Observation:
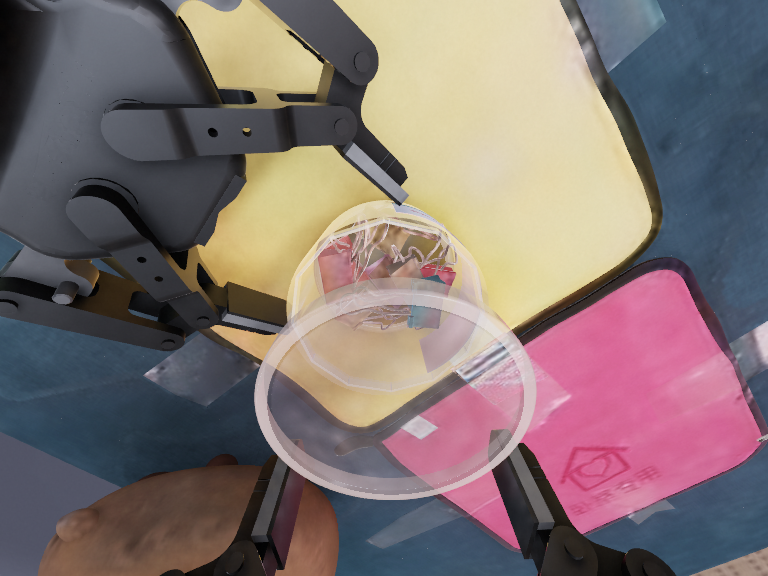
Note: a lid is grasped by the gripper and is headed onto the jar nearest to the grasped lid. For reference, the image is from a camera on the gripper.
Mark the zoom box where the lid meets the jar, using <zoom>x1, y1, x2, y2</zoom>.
<zoom>120, 20, 570, 470</zoom>
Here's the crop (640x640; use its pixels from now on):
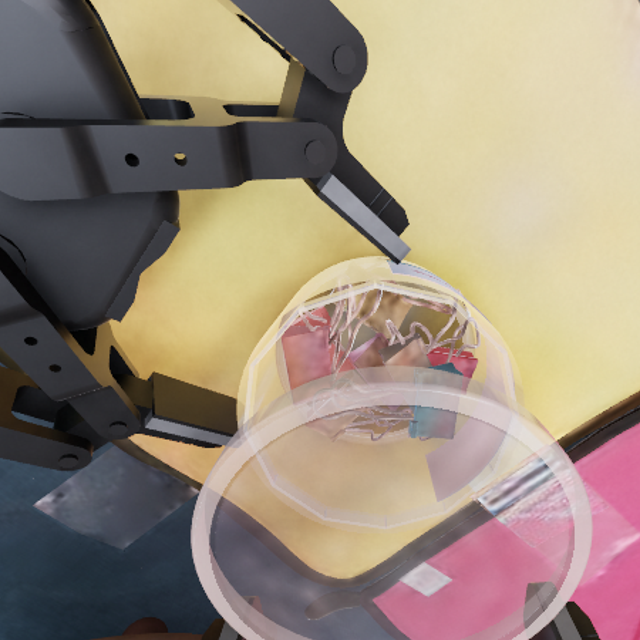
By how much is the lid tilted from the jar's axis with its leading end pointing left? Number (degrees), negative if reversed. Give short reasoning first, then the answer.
Leading end at (390, 535)
10 mm back along its center line: (392, 565)
If it were straight, that would be at (393, 565)
The difference has a component of 0.8 px left
At about 4.01 px/mm, that's 0.8 / 4.01 = 0.2 mm
Its rear end leans asin(0.2 / 10) = 1° that way, so its leading end points right
Answer: -1
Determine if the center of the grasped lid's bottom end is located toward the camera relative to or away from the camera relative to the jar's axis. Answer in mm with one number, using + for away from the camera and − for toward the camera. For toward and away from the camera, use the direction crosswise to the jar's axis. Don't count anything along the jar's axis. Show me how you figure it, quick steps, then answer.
Leading end at (390, 535), jar at (381, 423)
Gap along the axis ≈ 33.1 mm
Pushed straight on, it lands at (384, 463)
Its miss has a component of 39.9 px away from the camera
Scale that way ≈ 2.5 px/mm
Offset = 39.9 / 2.5 = 16.0 mm
Answer: 16.0
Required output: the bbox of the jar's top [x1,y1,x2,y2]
[243, 287, 517, 527]
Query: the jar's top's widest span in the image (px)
274 px
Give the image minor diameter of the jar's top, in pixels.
239 px
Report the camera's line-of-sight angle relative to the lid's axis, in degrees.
45 degrees
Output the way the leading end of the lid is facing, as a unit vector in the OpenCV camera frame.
[-0.01, -0.41, 0.91]
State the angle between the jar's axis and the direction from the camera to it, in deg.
30 degrees
